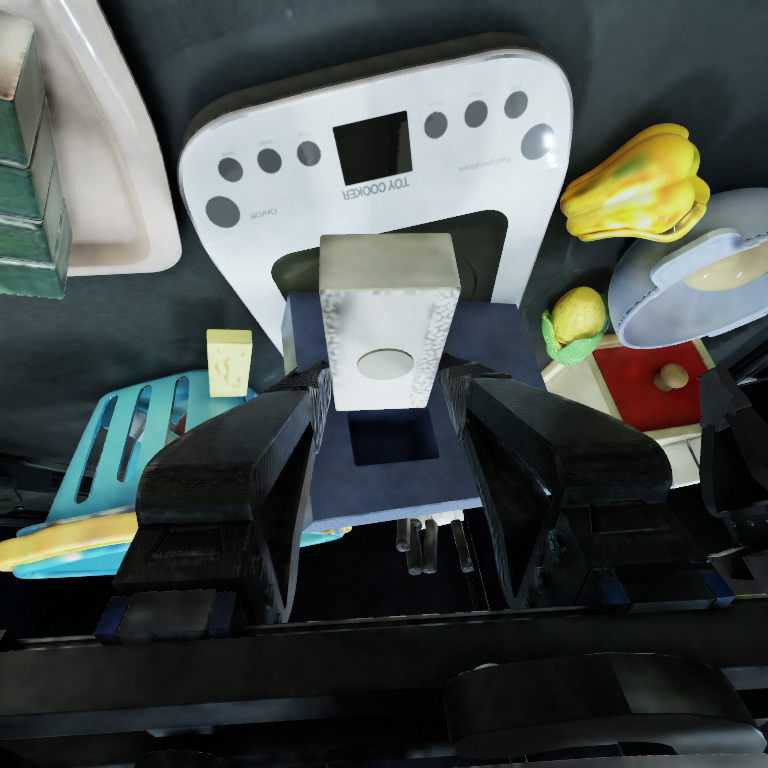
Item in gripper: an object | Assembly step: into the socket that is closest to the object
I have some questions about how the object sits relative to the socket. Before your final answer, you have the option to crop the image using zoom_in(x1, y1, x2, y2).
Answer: zoom_in(280, 270, 650, 640)
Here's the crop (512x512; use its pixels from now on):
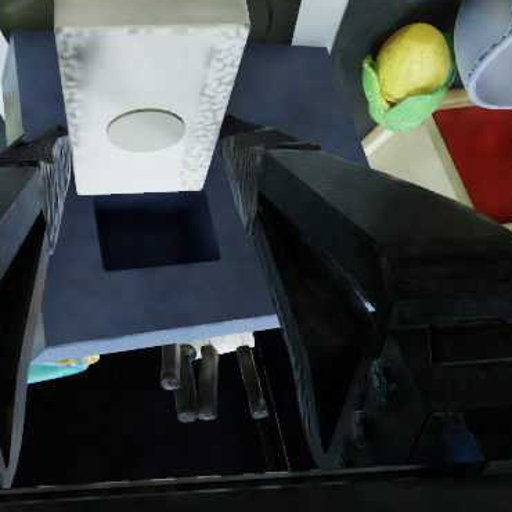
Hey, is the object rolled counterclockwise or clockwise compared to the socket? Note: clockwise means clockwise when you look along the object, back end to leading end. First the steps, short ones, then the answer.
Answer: Across its leading end, its midline runs from x=76, y=164 to x=198, y=159
Matched to the socket, that would run from x=77, y=171 to x=197, y=153
So it's rolled about 7° clockwise
Final answer: clockwise
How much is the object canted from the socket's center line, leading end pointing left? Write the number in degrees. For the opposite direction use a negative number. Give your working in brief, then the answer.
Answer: Leading end at x=138, y=161
50 mm back along its center line: x=145, y=55
If it were straight, that would be at x=207, y=67
The difference has a component of 59.5 px left
At about 4.24 px/mm, that's 59.5 / 4.24 = 14.0 mm
Its back end leans asin(14.0 / 50) = 16° that way, so its leading end points right
Final answer: -16
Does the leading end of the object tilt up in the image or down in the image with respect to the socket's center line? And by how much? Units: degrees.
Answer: 2° down
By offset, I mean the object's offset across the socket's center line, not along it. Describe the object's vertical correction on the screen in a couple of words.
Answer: Move it down
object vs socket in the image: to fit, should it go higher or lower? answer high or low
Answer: low
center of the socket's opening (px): x=157, y=227
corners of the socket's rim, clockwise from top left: x=91, y=193, x=204, y=188, x=221, y=260, x=103, y=271
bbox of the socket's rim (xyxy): [91, 188, 221, 271]
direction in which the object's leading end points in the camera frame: [-0.04, 0.48, 0.88]
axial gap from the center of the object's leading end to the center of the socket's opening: 24.6 mm
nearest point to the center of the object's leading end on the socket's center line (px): x=185, y=200
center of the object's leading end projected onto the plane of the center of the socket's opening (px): x=115, y=193
